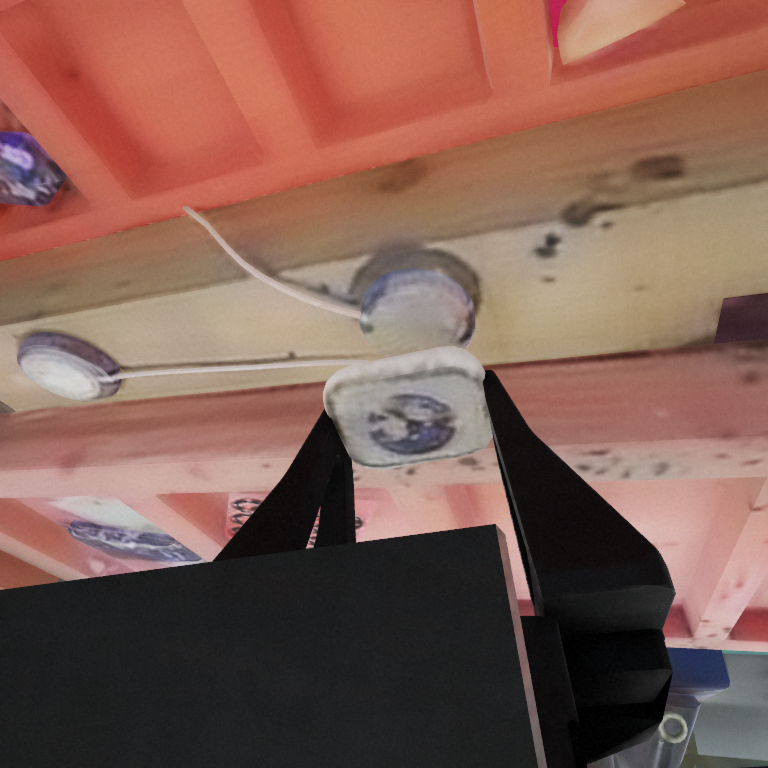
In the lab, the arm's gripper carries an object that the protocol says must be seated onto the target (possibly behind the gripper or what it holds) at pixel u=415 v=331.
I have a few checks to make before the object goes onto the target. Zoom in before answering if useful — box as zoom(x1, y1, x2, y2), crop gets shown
zoom(290, 230, 560, 500)
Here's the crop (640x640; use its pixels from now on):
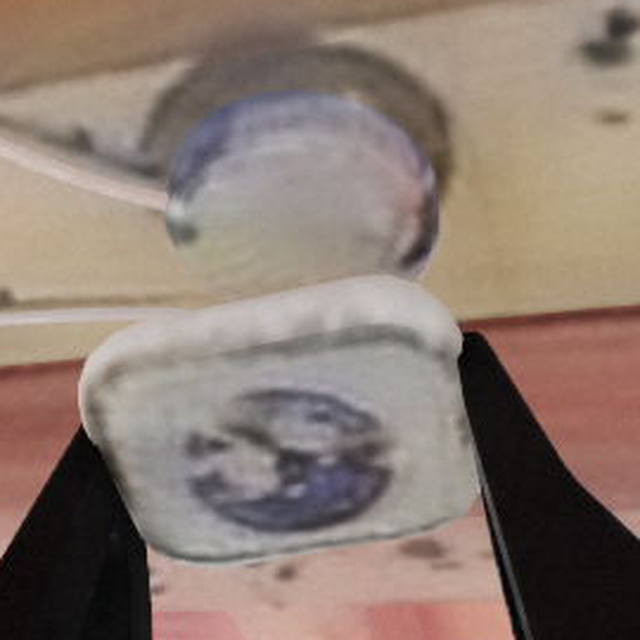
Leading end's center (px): (285, 400)
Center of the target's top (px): (296, 240)
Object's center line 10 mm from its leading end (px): (287, 458)
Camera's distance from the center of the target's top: 17.1 cm
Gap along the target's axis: 0.019 m
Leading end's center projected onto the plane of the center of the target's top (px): (297, 286)
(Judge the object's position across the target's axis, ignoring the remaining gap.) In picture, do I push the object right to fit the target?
No
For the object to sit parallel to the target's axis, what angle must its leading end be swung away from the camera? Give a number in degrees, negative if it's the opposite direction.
-10
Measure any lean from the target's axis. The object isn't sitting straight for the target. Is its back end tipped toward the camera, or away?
Toward
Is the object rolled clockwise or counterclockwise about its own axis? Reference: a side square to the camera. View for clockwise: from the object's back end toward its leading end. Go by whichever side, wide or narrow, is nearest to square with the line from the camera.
Counterclockwise
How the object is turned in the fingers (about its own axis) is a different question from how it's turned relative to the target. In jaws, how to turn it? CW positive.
+2°
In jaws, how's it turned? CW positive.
-2°
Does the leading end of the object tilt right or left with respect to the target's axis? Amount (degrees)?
Left, 5 deg
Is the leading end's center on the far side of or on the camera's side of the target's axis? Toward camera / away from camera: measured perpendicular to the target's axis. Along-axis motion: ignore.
Far side
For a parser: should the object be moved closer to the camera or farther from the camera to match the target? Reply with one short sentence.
It should be moved closer to the camera.
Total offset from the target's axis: 0.009 m
